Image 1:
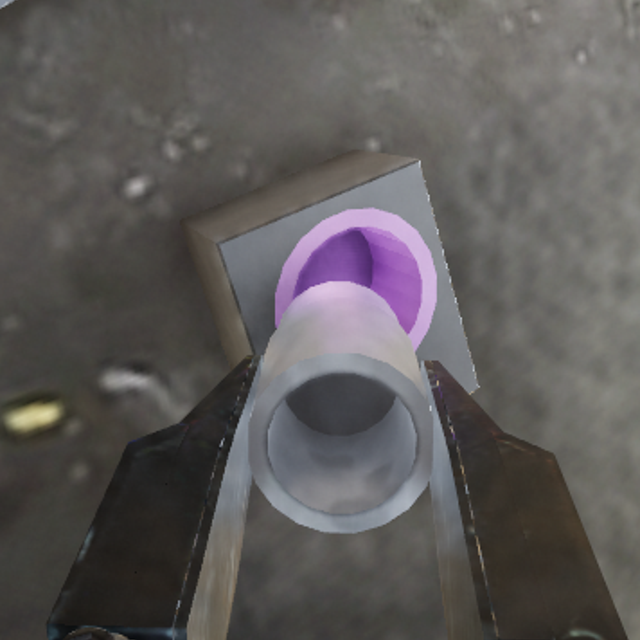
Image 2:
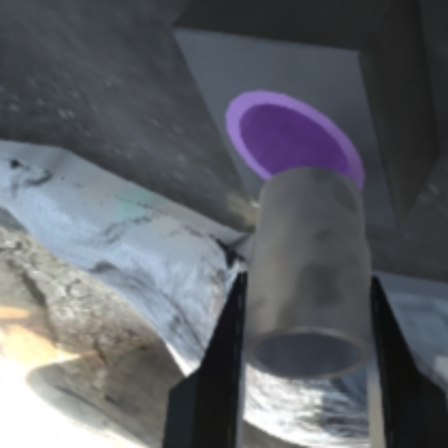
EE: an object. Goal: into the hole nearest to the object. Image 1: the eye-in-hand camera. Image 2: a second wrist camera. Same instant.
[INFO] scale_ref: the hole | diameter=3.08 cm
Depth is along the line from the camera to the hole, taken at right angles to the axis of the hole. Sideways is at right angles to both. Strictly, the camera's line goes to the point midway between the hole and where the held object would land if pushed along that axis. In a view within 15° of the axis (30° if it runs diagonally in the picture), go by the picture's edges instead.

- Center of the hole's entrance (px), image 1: (359, 298)
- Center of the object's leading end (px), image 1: (339, 341)
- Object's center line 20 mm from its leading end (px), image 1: (340, 385)
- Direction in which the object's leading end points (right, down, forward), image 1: [0.01, -0.14, 0.99]
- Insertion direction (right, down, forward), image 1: [-0.42, -0.10, 0.90]
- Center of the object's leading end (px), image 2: (311, 198)
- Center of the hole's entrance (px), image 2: (294, 151)
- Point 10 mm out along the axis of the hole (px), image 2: (275, 180)
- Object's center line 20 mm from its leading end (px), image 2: (309, 272)
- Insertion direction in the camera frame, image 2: [0.42, -0.77, 0.48]
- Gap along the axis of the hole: 13 mm
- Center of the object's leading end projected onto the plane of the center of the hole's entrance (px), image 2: (335, 159)
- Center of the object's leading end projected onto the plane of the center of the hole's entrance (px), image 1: (311, 323)
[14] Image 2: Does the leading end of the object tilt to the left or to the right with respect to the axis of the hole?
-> Left
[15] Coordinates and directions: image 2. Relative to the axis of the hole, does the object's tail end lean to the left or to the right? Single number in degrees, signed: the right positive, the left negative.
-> 23
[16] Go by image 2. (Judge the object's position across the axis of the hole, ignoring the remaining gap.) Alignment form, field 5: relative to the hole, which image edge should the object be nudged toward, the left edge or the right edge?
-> Left edge
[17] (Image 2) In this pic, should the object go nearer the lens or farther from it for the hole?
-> Farther
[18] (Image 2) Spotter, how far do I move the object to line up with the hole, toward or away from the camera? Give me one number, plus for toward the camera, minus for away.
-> -7 mm
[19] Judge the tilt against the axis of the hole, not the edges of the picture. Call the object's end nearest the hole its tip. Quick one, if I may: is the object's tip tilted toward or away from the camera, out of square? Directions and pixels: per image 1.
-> Away
